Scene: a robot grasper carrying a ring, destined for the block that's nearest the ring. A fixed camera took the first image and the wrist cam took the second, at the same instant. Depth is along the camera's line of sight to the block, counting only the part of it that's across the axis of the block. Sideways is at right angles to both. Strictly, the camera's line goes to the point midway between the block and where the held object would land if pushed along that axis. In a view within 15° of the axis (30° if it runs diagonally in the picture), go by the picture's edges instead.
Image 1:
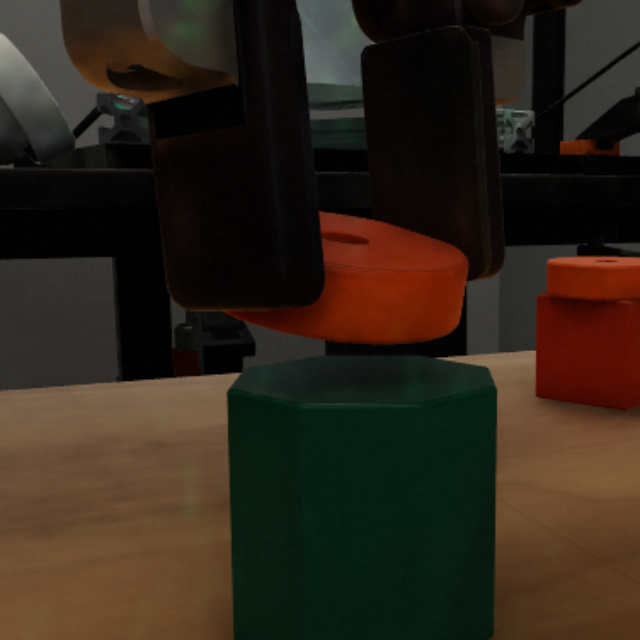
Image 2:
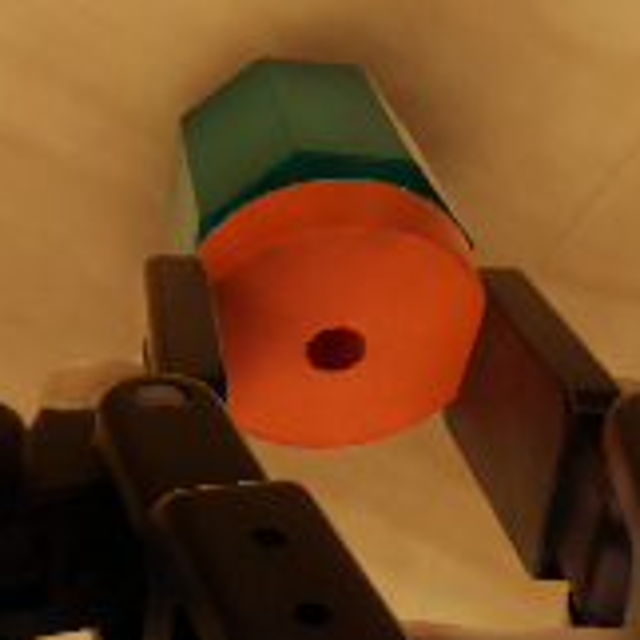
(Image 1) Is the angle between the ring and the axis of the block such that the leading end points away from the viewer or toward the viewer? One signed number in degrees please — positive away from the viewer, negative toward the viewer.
8
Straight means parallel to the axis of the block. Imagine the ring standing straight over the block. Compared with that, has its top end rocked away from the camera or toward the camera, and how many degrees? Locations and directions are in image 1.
Toward the camera, 8 degrees.
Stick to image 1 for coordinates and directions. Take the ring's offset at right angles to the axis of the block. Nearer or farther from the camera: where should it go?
nearer
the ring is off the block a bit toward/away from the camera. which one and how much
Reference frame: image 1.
away, 1.1 mm
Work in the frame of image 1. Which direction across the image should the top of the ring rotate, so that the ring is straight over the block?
Left
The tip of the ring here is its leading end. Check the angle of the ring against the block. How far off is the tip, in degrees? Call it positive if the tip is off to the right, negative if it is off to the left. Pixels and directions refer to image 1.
-8°
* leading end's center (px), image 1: (332, 304)
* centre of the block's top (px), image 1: (365, 376)
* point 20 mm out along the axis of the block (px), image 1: (364, 239)
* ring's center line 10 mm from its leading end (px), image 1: (341, 237)
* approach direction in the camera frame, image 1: [-0.02, 0.99, 0.15]
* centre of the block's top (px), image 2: (325, 284)
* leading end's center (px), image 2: (324, 294)
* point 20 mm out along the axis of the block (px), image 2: (353, 362)
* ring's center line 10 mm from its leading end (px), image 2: (335, 348)
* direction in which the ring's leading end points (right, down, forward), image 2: [0.02, -0.66, 0.75]
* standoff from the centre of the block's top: 10.4 mm
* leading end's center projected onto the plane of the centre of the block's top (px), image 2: (311, 257)
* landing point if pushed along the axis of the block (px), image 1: (333, 375)
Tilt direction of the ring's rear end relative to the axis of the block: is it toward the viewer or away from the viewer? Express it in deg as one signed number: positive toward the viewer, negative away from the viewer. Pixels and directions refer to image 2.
-11
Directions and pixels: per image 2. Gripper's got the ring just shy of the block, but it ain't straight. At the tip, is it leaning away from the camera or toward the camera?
Toward
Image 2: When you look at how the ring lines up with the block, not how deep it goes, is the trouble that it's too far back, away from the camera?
No
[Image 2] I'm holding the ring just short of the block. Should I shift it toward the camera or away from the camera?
I should shift it away from the camera.
